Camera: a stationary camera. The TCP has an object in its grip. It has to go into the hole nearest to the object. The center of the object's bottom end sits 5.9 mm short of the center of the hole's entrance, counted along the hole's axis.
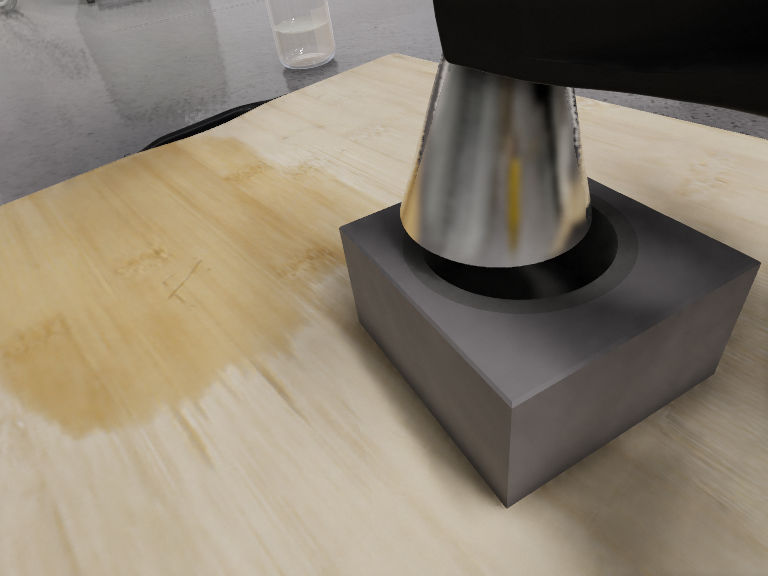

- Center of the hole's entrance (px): (514, 236)
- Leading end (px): (493, 208)
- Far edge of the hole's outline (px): (514, 187)
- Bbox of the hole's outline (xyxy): [419, 187, 617, 299]
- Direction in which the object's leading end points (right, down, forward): [0.08, 0.74, 0.67]
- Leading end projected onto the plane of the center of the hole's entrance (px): (493, 230)

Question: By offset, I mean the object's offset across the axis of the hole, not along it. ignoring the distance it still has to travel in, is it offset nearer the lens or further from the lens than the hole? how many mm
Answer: further from the lens, 2 mm

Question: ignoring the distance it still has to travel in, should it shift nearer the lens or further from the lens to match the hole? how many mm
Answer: nearer the lens, 2 mm

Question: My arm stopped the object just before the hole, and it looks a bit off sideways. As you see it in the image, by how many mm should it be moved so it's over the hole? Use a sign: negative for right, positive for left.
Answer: -5 mm

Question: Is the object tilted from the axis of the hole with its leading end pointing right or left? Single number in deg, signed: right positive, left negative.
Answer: -3

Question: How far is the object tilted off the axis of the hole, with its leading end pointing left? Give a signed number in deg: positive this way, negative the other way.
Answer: 3

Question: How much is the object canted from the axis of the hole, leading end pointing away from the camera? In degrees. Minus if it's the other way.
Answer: 1

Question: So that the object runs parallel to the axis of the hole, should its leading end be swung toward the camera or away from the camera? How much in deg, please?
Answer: 1° toward
